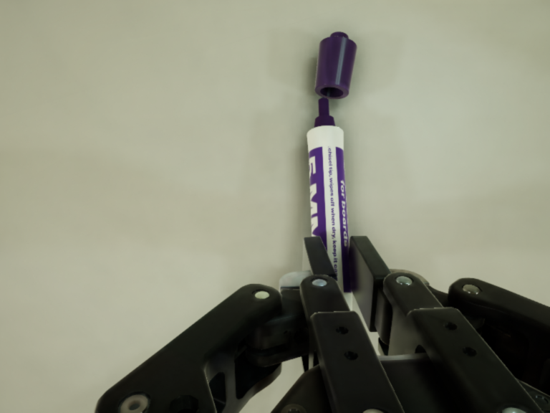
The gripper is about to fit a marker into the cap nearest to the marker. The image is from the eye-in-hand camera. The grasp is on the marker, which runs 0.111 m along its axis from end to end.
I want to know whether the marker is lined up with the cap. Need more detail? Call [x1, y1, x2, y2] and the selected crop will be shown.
[270, 80, 370, 180]
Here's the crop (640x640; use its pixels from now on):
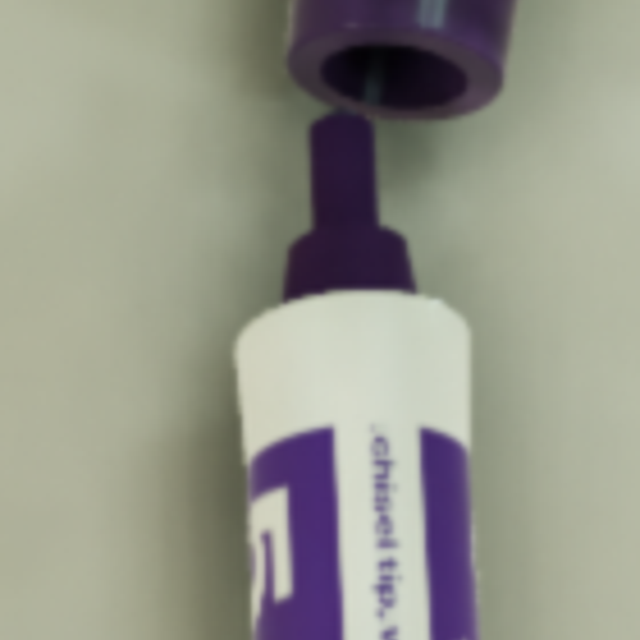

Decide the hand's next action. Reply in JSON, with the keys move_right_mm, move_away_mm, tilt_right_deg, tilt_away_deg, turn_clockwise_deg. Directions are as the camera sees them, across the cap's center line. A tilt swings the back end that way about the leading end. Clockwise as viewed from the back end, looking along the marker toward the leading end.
{"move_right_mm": 3.7, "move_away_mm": -0.3, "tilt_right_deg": -10, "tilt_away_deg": 6, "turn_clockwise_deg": 0}
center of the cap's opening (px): (393, 77)
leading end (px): (339, 106)
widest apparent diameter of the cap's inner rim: 149 px
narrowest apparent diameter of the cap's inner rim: 64 px
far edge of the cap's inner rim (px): (388, 108)
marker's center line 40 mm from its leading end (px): (364, 609)
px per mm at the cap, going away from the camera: 5.7
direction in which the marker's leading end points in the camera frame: [-0.01, -0.97, 0.25]
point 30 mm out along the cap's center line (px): (340, 461)
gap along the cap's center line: 2.6 mm
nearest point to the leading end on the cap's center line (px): (389, 110)
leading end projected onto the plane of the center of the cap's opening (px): (344, 73)
